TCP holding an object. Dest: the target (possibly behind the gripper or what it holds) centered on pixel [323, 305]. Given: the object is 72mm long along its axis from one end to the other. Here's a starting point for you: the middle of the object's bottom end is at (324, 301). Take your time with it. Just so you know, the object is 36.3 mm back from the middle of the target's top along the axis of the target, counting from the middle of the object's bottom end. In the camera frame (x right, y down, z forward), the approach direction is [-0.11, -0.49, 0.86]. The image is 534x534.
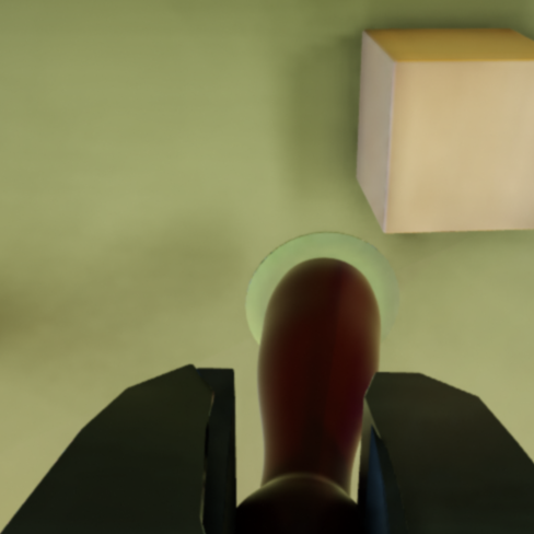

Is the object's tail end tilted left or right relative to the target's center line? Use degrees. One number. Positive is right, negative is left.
-9
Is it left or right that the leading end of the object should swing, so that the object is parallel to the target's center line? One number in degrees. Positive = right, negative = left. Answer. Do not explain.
-9
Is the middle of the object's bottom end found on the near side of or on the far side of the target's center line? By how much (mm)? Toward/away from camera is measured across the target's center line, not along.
Near side, 19.8 mm
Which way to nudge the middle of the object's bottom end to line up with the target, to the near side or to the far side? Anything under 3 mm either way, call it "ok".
Far side
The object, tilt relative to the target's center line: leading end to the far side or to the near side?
Far side
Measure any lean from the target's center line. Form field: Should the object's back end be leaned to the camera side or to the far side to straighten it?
The back end should be leaned 3° to the far side.
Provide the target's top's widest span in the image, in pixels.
155 px
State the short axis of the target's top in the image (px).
137 px
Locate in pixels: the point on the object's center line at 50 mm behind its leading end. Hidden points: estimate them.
(305, 491)
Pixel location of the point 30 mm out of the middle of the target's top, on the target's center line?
(343, 377)
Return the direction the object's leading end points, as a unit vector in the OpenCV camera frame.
[0.06, -0.49, 0.87]
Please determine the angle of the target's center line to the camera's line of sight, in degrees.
28°
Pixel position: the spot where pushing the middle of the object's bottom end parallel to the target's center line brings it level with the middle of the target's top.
(302, 223)
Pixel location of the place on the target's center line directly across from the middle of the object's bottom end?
(348, 395)
